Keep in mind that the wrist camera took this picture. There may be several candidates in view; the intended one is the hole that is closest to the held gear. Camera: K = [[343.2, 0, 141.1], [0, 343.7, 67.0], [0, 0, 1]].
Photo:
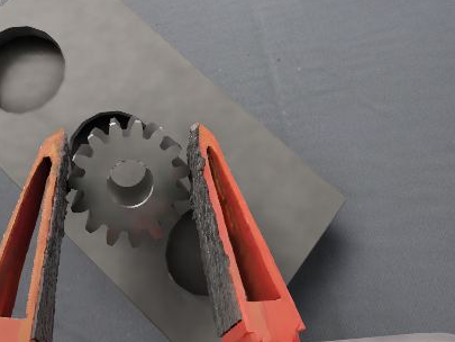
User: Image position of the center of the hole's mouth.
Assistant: (112, 157)
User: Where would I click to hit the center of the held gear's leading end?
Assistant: (127, 167)
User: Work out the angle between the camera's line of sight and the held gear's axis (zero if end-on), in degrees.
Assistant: 12
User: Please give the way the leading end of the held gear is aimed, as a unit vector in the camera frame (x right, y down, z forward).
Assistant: [-0.08, 0.08, 0.99]
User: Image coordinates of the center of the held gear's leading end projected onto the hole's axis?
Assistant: (111, 159)
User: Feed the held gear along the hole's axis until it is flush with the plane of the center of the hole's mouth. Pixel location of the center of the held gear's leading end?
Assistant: (125, 164)
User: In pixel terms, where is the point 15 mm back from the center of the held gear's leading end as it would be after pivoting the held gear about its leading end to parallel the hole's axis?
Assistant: (128, 169)
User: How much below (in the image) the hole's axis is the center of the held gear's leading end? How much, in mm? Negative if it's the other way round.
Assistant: 3.1
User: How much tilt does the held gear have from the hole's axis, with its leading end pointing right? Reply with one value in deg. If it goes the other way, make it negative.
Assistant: -1
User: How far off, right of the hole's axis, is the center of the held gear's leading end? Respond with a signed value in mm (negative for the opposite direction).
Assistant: 6.6
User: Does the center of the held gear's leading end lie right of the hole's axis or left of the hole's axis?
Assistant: right
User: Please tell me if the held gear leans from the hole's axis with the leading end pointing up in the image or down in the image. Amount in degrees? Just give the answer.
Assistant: 9° up
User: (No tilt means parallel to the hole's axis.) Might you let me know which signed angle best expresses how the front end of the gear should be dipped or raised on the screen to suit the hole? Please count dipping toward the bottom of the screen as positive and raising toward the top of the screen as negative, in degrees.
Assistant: +9°
